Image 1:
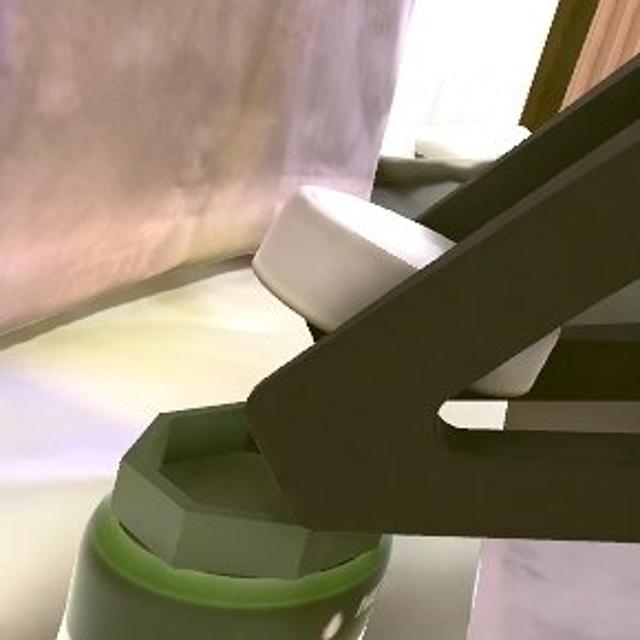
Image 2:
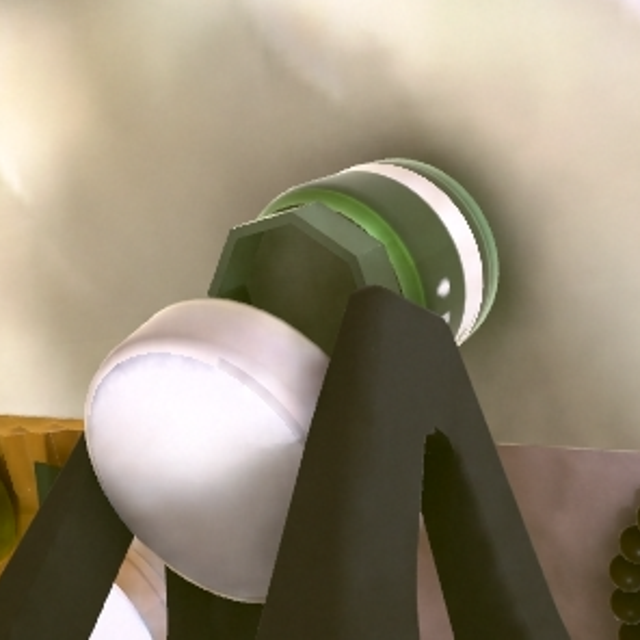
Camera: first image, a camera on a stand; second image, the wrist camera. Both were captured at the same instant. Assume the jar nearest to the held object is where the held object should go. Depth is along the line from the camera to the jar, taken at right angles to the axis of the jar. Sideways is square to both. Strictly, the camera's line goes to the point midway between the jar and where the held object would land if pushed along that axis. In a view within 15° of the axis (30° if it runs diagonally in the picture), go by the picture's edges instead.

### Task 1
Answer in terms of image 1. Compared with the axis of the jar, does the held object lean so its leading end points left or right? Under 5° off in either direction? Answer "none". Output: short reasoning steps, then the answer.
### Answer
Leading end at (403, 326)
10 mm back along its center line: (443, 250)
If it were straight, that would be at (428, 245)
The difference has a component of 16.8 px right
At about 9.51 px/mm, that's 16.8 / 9.51 = 1.8 mm
Its rear end leans asin(1.8 / 10) = 10° that way, so its leading end points left
Answer: Left
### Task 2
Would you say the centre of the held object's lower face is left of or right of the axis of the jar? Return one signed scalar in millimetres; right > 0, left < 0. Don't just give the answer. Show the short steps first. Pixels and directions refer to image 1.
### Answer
Leading end at (403, 326), jar at (277, 456)
Gap along the axis ≈ 16.9 mm
Pushed straight on, it lands at (363, 454)
Its miss has a component of 81.9 px right
Scale that way ≈ 9.71 px/mm
Offset = 81.9 / 9.71 = 8.4 mm
Answer: 8.4
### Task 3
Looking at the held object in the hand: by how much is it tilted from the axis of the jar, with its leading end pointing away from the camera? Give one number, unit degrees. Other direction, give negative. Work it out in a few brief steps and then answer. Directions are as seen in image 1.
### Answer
Leading end at (403, 326)
10 mm back along its center line: (443, 250)
If it were straight, that would be at (428, 245)
The difference has a component of 0.8 px away from the camera
At about 1.94 px/mm, that's 0.8 / 1.94 = 0.4 mm
Its rear end leans asin(0.4 / 10) = 2° that way, so its leading end points towards the camera
Answer: -2
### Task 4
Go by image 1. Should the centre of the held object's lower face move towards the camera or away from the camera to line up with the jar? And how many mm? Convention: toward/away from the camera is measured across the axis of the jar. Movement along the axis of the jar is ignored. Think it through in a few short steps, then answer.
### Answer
Image 1: leading end at (403, 326), jar at (277, 456)
Image 2: leading end at (248, 428), jar at (290, 315)
Let g be the gap along the axis, d the offset away from image 1's camera, and s the offset to the right in image 1
s ≈ 8.4 mm
In image 1 it looks 16.2 mm out along the axis: 0.87 g + 0.49 d - 0.03 s = 16.2
In image 2 it looks 9.5 mm out along the axis: 0.65 g - 0.75 d + 0.13 s = 9.5
Solving: g = 17.0 mm, d = 3.5 mm
Answer: Towards, 3.5 mm
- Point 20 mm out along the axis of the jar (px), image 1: (325, 289)
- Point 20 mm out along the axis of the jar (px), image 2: (183, 368)
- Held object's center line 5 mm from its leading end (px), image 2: (223, 453)
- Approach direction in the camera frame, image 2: [0.60, -0.19, 0.77]
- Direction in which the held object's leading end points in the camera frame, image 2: [0.51, -0.34, 0.79]
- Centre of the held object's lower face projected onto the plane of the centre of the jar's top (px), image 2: (334, 377)
